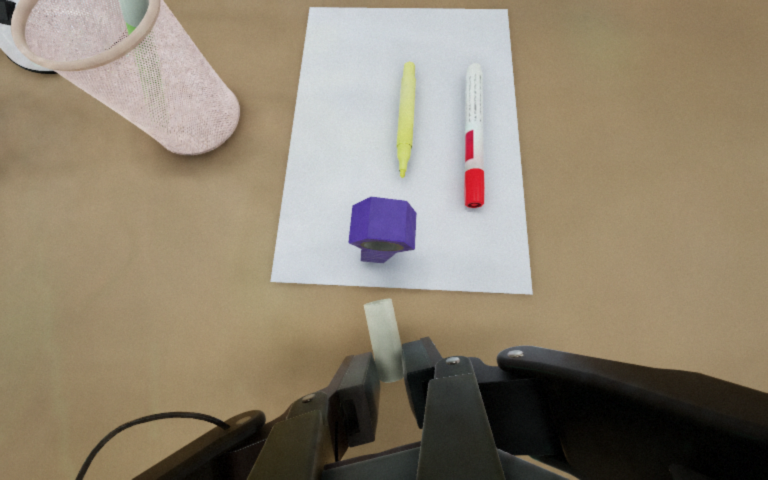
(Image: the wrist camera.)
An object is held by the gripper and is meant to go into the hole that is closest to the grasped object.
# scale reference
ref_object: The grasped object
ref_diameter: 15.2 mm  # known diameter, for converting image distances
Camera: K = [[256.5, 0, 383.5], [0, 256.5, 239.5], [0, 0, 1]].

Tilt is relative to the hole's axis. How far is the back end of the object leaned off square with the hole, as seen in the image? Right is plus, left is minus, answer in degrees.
17°
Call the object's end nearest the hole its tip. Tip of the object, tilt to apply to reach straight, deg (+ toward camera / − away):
-6°
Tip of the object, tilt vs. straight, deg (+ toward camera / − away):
6°
